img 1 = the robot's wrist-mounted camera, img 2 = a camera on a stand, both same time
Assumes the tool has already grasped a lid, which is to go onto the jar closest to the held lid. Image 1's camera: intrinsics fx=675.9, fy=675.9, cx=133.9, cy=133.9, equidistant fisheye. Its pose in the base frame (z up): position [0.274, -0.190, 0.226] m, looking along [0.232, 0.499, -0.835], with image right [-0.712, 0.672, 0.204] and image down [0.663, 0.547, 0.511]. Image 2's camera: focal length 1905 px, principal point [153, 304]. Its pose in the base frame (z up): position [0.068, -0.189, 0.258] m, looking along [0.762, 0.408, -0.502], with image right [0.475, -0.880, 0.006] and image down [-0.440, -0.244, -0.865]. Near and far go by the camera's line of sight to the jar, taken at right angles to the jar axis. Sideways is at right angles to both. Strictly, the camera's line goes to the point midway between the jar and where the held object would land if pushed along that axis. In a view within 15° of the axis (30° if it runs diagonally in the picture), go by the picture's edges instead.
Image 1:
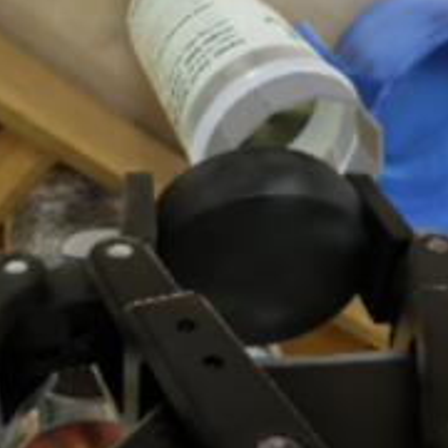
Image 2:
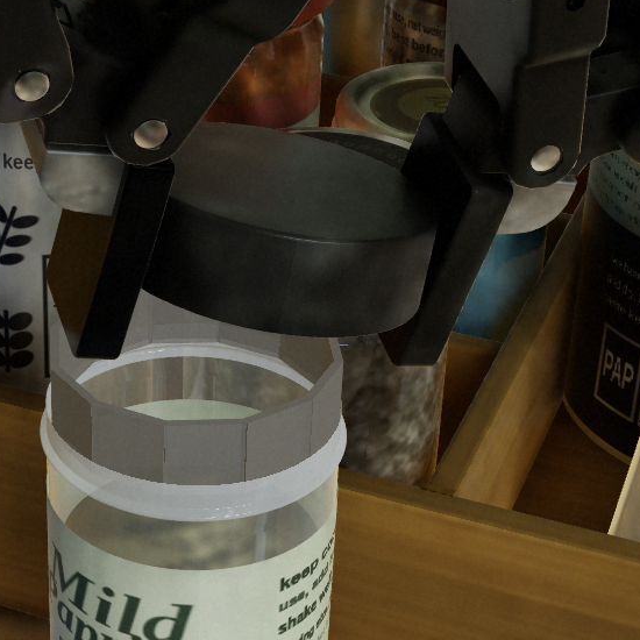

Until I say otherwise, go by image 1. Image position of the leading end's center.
[251, 232]

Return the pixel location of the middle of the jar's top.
[304, 176]

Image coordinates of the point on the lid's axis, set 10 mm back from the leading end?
[257, 262]

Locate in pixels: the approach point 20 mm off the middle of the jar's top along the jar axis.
[339, 227]

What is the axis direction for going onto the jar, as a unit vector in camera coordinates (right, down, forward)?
[-0.20, -0.51, 0.84]

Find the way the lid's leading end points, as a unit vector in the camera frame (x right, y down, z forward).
[-0.01, -0.58, 0.82]

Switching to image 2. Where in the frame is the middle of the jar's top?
[194, 344]

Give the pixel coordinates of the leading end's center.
[260, 268]

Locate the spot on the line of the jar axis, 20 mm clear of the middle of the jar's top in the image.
[197, 228]

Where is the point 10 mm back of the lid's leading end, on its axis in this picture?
[272, 209]

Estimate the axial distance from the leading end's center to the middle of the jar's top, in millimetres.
5.4

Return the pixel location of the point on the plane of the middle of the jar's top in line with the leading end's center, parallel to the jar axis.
[258, 297]

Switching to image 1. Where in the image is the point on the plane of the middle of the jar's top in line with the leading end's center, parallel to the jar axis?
[244, 218]

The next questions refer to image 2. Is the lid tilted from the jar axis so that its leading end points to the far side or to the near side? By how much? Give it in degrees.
7.6° to the near side

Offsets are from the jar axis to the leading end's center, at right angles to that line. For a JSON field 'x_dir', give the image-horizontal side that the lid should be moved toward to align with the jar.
left

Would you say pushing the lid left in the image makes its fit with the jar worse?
No

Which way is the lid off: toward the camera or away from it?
Away from the camera, 14.9 mm.

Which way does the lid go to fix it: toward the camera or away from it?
Toward the camera, 14.9 mm.

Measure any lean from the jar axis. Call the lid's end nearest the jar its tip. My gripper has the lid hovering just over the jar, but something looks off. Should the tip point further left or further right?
Further right.

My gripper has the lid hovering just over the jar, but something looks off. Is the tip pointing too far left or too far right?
Too far left.

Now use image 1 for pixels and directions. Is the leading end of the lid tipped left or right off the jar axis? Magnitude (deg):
11.7° right

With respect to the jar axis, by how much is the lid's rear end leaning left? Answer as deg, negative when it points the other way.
+11.7

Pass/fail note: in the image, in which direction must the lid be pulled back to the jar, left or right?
Right

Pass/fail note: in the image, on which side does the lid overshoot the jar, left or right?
Left
